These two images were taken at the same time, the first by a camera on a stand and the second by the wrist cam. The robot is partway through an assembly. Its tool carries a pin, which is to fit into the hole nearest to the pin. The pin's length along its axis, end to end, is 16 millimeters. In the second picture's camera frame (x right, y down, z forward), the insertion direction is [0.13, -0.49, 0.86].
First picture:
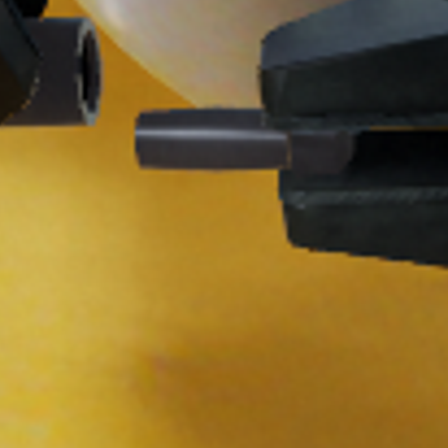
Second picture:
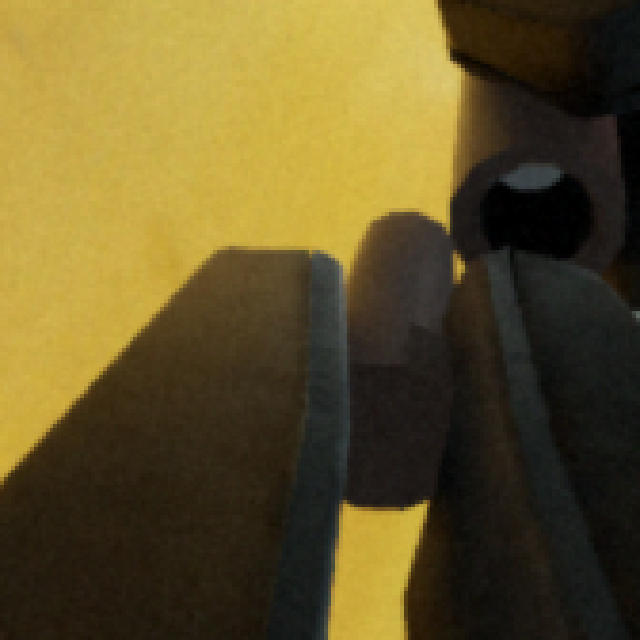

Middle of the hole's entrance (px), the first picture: (89, 71)
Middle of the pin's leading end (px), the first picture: (142, 140)
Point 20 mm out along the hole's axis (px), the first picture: (346, 63)
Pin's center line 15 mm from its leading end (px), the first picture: (331, 138)
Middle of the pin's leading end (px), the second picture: (406, 254)
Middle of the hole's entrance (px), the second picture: (535, 223)
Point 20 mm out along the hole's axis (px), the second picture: (536, 477)
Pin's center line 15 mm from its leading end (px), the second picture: (382, 424)
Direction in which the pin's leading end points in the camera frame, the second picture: [0.12, -0.44, 0.89]
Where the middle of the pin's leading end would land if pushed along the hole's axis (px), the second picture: (411, 220)
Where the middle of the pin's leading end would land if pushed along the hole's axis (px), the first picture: (98, 141)
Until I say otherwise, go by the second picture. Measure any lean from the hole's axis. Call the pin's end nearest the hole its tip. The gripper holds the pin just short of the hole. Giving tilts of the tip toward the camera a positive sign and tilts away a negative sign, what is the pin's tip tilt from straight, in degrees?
-4°
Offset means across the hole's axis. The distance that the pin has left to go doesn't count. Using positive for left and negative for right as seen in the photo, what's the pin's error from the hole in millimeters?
+5.9 mm
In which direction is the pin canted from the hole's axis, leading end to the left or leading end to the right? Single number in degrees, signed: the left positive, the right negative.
0
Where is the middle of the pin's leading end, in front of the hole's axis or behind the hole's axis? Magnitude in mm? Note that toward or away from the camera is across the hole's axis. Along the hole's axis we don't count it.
Behind, 0.3 mm
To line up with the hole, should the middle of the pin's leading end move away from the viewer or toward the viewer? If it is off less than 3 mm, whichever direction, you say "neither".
neither
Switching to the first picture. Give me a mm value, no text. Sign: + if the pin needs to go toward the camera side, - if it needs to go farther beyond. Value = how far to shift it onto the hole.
2.4
